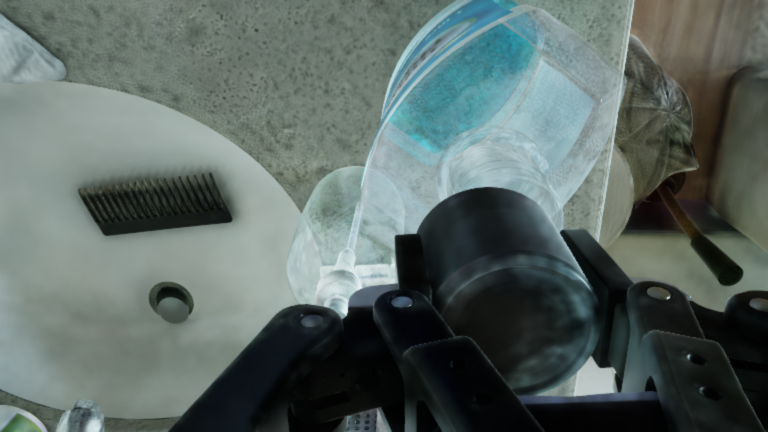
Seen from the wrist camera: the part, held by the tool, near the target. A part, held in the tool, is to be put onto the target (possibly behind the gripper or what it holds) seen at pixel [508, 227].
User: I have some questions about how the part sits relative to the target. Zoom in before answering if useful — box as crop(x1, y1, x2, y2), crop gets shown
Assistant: crop(350, 140, 620, 410)
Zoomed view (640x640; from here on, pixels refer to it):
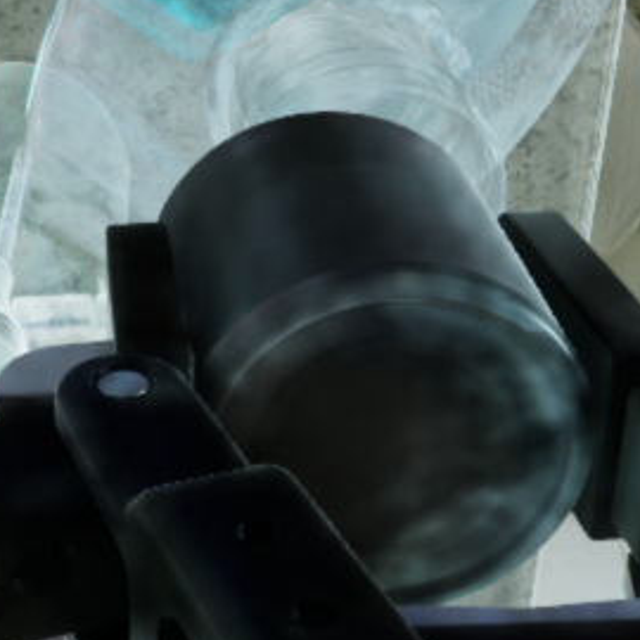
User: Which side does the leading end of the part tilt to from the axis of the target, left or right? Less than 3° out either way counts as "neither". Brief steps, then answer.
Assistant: Leading end at x=319, y=265
30 mm back along its center line: x=367, y=391
If it were straight, that would be at x=349, y=398
The difference has a component of 19.4 px right
At about 9.62 px/mm, that's 19.4 / 9.62 = 2.0 mm
Its back end leans asin(2.0 / 30) = 4° that way, so its leading end points left
Answer: Left
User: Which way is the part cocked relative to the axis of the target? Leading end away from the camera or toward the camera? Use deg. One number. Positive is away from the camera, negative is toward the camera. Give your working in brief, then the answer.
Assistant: If it were straight, the part would be seen about 28° from end-on
It's seen about 28° from end-on
Its back end leans 28 - 28 = 0°
Answer: 0
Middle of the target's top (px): x=374, y=208
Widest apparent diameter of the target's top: 266 px
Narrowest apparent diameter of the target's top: 230 px
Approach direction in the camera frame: [0.05, -0.41, 0.91]
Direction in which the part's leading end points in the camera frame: [-0.01, -0.38, 0.92]
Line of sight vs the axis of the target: 27°
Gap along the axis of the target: 14.1 mm
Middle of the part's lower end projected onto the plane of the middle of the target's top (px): x=308, y=216
